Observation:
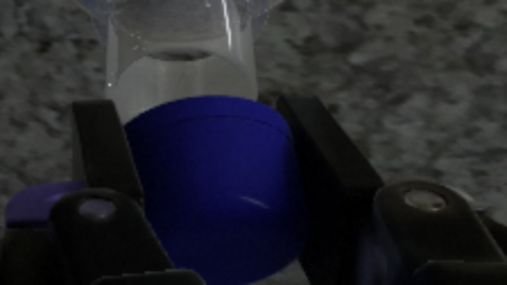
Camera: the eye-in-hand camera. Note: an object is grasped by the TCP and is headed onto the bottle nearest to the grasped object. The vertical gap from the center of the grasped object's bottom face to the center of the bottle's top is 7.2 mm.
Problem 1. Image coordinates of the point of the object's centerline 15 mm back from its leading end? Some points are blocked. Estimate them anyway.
(212, 228)
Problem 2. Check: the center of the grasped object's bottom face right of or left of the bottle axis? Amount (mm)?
right, 3 mm
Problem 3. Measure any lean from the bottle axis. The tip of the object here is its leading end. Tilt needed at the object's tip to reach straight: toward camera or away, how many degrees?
Away, 7°
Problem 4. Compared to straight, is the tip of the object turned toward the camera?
Yes
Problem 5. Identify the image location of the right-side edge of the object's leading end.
(291, 137)
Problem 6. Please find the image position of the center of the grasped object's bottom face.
(199, 147)
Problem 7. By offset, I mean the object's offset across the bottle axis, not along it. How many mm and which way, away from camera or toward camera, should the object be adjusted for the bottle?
5 mm toward the camera.
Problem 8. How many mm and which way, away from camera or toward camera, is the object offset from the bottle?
5 mm away from the camera.
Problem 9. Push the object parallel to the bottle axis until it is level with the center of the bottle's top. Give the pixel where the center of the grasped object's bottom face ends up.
(197, 114)
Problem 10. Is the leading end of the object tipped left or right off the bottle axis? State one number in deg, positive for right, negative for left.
-6
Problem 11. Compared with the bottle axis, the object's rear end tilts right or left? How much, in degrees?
right, 6 degrees
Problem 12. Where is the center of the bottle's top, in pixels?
(180, 94)
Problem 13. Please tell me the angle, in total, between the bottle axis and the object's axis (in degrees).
9 degrees
